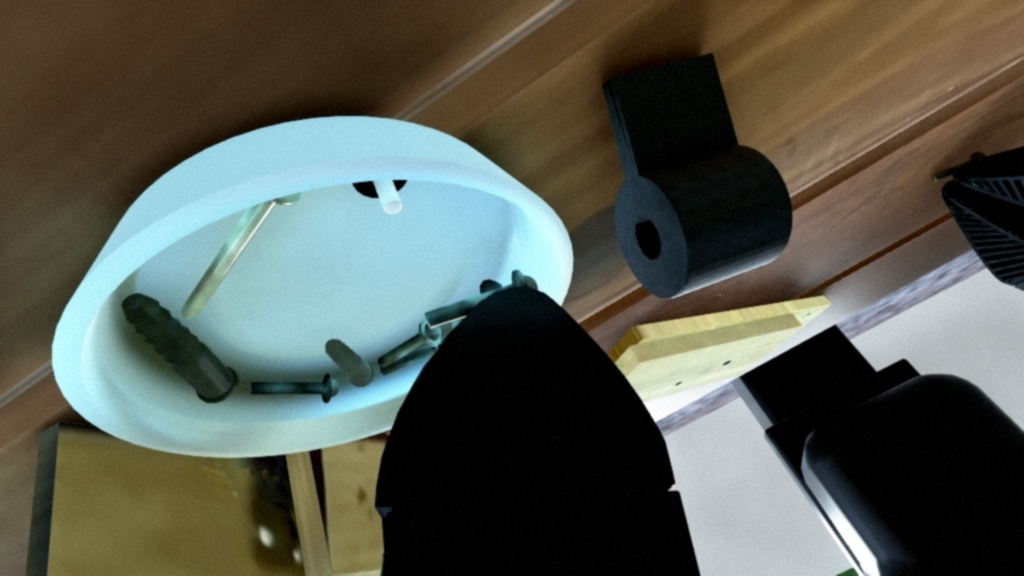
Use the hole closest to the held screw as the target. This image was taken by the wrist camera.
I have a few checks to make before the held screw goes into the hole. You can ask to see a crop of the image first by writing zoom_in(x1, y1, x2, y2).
zoom_in(360, 50, 750, 440)
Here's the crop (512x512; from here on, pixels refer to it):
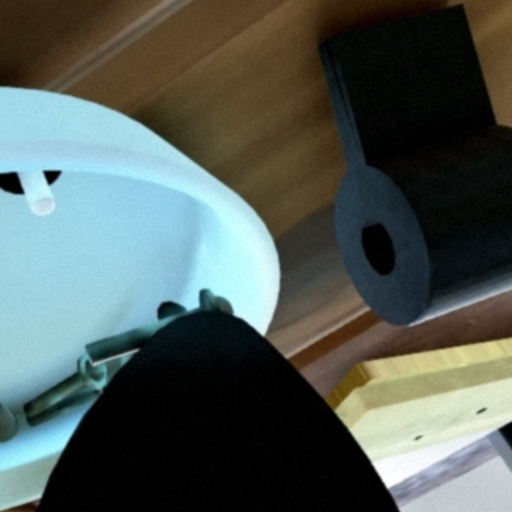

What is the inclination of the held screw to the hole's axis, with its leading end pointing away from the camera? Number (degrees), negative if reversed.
1

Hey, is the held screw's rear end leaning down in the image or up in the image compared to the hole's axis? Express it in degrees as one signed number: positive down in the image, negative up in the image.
0

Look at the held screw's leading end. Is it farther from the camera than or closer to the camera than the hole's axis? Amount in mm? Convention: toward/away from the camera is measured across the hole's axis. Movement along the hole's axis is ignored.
0.4 mm closer

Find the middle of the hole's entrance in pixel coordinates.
(377, 247)

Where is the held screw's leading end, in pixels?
(231, 308)

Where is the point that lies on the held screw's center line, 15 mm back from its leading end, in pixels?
(138, 339)

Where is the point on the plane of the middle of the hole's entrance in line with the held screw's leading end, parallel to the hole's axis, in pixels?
(382, 257)

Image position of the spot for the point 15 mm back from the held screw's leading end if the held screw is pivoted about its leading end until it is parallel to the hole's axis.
(138, 339)

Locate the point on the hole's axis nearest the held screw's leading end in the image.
(227, 297)
